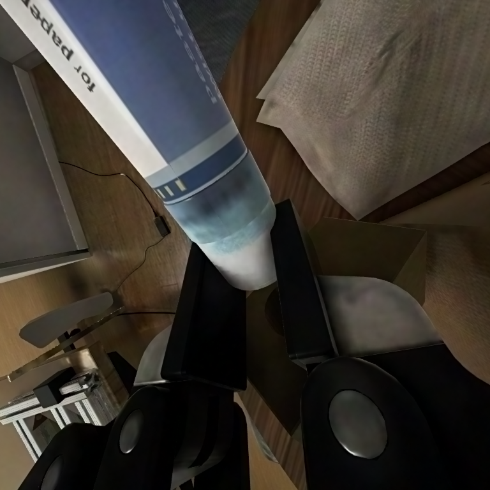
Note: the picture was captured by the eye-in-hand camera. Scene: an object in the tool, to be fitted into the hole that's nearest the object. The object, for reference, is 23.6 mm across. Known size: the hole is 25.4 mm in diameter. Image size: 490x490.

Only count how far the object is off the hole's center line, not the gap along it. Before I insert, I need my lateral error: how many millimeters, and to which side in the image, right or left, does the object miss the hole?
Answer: 3.2 mm, left
